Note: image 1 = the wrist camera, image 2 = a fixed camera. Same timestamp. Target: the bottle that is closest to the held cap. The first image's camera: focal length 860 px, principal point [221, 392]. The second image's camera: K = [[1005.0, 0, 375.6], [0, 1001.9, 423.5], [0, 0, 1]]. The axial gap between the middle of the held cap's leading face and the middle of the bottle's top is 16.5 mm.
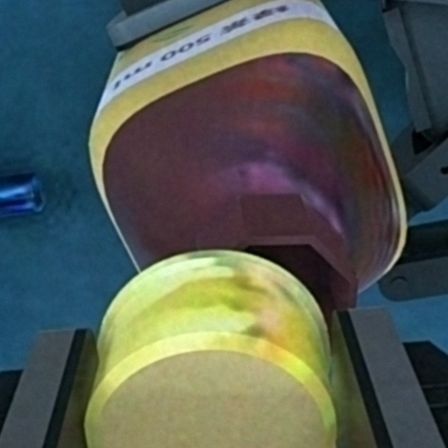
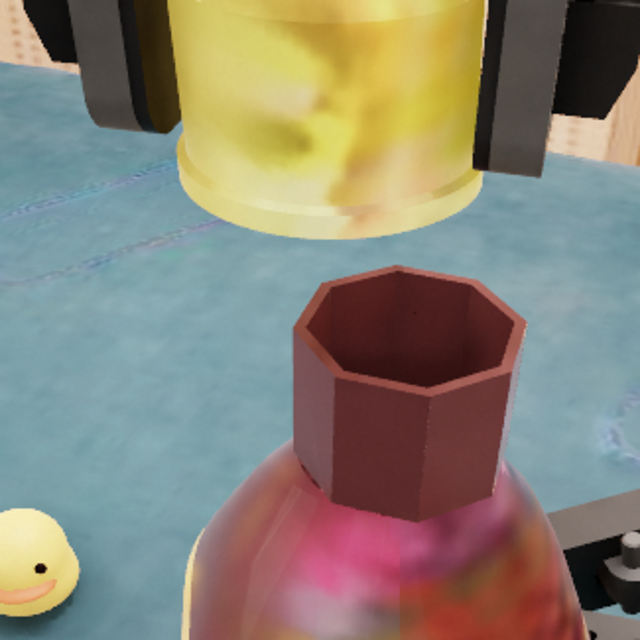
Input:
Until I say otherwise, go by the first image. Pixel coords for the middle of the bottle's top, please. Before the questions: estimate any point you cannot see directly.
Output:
[277, 311]

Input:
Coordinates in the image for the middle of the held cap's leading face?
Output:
[213, 352]

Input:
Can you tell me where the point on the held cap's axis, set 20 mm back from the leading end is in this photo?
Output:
[214, 433]

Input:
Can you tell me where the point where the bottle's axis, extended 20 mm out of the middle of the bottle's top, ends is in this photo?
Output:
[289, 374]

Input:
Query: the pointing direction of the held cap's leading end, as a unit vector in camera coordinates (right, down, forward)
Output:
[-0.01, -0.55, 0.84]

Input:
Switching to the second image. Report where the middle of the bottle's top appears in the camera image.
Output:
[412, 324]

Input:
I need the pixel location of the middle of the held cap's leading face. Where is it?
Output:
[331, 172]

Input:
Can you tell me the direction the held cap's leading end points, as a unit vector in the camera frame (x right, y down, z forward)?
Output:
[-0.02, 0.78, 0.63]

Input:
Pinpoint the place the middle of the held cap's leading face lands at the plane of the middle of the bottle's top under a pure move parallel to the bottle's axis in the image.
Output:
[329, 300]

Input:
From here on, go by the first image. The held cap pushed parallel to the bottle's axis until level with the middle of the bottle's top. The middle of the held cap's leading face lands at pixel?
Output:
[211, 302]

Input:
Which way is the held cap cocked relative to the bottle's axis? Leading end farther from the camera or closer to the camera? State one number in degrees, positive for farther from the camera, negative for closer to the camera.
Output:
-0.7

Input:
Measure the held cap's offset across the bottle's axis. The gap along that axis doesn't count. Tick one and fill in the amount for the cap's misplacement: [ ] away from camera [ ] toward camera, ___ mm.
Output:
Toward camera, 3.1 mm

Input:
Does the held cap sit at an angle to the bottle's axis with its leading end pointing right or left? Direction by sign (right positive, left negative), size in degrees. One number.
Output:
+1.1

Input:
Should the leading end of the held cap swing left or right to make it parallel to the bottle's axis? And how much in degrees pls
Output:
left, 1.1 deg

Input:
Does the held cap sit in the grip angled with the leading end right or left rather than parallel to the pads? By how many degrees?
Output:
right, 0.3 deg

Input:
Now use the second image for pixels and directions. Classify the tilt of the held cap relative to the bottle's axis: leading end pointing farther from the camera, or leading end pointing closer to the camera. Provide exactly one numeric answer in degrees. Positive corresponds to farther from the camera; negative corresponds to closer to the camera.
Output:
+0.6
